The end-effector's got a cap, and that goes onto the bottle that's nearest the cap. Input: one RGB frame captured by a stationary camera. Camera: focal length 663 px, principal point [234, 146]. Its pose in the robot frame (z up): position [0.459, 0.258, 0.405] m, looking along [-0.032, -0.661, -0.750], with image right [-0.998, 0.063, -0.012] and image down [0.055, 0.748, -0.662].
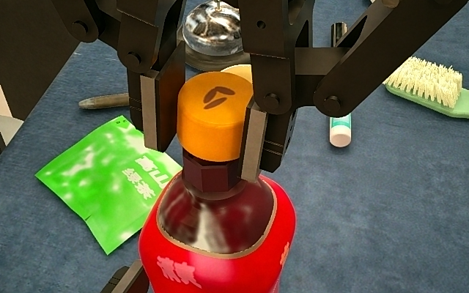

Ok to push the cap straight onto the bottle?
Not yet. Tilt the cap's top 5 degrees to the left and 2 degrees toward the viewer, pivoting on its leading end. Shift the cap 1.7 mm to the left and 2.1 mm toward the viewer. Then push it straight on.

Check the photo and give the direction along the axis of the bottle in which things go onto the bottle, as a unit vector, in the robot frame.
[0.00, 0.00, -1.00]

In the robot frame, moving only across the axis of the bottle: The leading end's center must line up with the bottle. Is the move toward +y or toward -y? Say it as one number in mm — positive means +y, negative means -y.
2.1

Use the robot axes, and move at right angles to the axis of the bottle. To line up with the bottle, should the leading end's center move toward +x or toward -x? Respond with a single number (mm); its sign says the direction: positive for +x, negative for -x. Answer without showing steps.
1.7

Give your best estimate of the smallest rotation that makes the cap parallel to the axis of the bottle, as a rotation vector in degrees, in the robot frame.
[-2, 5, 0]

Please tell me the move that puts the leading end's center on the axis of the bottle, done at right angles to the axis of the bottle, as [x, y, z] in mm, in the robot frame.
[1.7, 2.1, 0.0]

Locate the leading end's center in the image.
[217, 132]

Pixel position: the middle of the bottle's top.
[213, 144]

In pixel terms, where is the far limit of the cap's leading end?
[215, 104]

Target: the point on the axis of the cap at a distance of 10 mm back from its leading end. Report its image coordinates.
[218, 112]

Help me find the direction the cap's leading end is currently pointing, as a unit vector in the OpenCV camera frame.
[-0.07, 0.69, 0.72]

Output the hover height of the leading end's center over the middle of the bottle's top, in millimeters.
4.6

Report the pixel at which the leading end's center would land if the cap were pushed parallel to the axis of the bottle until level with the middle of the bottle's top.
[217, 140]

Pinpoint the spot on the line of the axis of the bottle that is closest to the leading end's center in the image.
[213, 136]
